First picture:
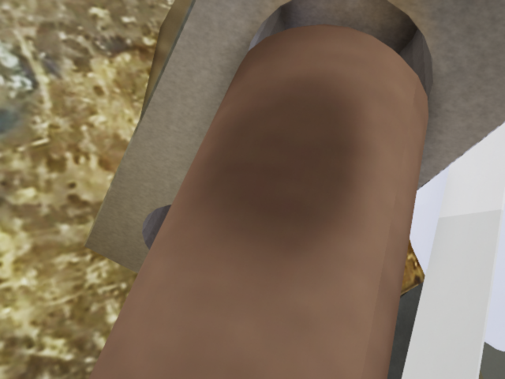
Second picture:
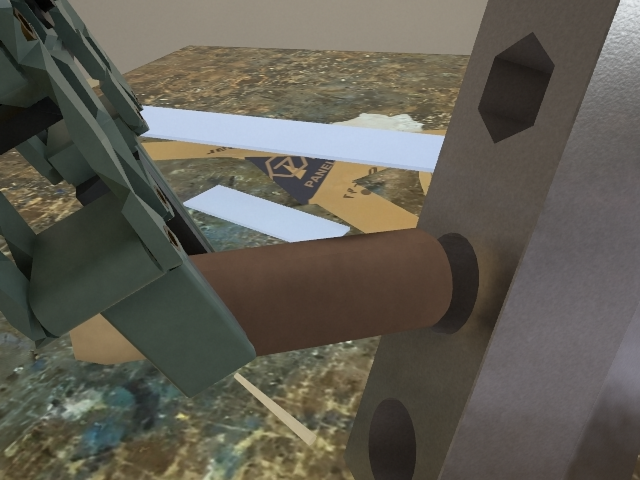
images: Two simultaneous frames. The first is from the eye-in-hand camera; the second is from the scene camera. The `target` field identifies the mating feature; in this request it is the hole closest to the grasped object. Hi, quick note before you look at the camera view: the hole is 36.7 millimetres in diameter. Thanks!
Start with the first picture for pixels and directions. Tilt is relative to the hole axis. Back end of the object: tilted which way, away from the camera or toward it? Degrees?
Away from the camera, 14°
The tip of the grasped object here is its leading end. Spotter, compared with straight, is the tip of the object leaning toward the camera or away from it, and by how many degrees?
Toward the camera, 14°
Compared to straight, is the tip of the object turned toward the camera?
Yes
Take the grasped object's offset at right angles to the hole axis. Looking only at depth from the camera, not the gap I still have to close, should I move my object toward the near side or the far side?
Toward the far side.
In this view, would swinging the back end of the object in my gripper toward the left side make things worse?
Yes
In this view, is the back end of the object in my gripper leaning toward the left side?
Yes
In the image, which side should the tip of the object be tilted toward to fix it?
Left
